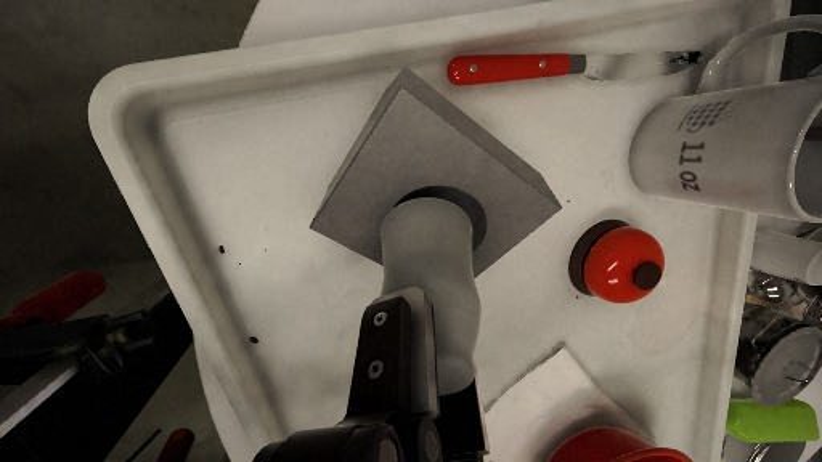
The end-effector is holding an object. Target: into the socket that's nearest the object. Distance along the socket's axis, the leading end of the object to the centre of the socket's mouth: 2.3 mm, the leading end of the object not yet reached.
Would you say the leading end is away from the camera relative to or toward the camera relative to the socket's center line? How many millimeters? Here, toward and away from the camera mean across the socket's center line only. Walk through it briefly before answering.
Leading end at (426, 234), socket at (436, 229)
Gap along the axis ≈ 2.3 mm
Pushed straight in, it lands at (426, 232)
Its miss has a component of 2.5 px away from the camera
Scale that way ≈ 1.6 px/mm
Offset = 2.5 / 1.6 = 1.6 mm
Answer: 1.6 mm away
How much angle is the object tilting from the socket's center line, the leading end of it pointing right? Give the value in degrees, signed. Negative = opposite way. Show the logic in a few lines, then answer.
Leading end at (426, 234)
30 mm back along its center line: (428, 283)
If it were straight, that would be at (426, 279)
The difference has a component of 1.5 px right
At about 2.41 px/mm, that's 1.5 / 2.41 = 0.6 mm
Its back end leans asin(0.6 / 30) = 1° that way, so its leading end points left
Answer: -1
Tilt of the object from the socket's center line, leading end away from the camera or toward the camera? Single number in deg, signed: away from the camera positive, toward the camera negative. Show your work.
If it were straight, the object would be seen about 38° from end-on
It's seen about 42° from end-on
Its back end leans 42 - 38 = 4° away from the camera, so its leading end points toward the camera
Answer: -4
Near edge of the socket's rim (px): (436, 185)
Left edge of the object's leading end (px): (381, 236)
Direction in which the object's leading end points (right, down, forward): [0.01, -0.66, 0.75]
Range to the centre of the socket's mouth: 15.1 cm
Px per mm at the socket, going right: 2.0
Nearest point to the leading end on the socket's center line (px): (436, 232)
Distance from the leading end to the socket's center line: 5.4 mm
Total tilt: 4°
